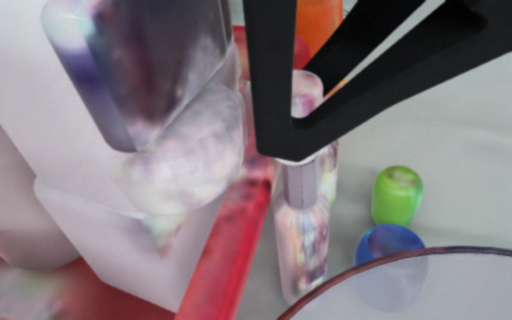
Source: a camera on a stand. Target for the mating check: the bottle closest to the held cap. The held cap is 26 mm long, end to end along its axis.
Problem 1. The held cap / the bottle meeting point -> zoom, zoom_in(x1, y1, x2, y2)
zoom_in(220, 40, 370, 190)
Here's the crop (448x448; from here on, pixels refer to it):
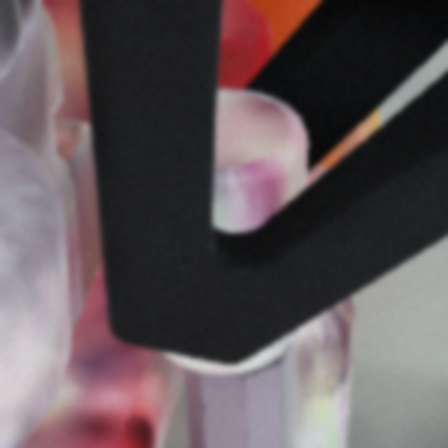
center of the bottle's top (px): (237, 339)
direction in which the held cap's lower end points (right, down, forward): [0.07, 0.72, 0.69]
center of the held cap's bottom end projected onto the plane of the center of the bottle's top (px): (222, 343)
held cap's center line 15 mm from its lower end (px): (221, 219)

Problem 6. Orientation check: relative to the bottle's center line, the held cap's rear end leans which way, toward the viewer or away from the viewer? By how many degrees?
0 degrees
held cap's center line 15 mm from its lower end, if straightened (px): (217, 220)

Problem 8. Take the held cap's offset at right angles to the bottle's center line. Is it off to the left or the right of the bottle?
left

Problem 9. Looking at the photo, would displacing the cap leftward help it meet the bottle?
No
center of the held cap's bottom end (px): (222, 326)
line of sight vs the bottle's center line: 47 degrees
